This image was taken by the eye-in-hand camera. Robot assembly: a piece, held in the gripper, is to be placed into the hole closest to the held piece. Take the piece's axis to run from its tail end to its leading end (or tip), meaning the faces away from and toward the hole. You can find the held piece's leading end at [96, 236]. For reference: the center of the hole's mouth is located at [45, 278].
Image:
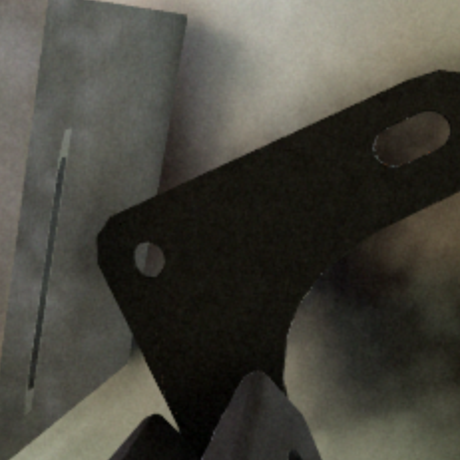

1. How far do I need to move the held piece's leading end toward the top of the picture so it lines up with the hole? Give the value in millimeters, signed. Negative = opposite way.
-10.2
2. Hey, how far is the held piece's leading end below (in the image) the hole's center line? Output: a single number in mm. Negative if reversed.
-10.2
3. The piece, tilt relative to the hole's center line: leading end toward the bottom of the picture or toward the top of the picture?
Up
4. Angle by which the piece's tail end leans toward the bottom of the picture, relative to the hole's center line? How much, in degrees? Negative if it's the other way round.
7
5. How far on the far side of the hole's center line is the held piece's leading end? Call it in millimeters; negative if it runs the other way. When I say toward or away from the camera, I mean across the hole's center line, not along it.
6.0
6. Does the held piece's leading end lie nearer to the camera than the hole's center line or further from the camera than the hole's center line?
Further
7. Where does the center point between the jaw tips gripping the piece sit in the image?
[221, 415]
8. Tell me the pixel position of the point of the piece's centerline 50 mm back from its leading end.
[349, 346]
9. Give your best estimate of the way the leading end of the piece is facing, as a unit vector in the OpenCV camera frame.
[-0.85, -0.36, 0.39]
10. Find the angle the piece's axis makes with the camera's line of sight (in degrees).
68°
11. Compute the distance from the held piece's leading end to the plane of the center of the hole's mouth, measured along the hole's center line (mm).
5.1 mm
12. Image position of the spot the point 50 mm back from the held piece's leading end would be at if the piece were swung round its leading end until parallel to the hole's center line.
[362, 310]
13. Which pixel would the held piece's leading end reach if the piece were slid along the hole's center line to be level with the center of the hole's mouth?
[73, 230]
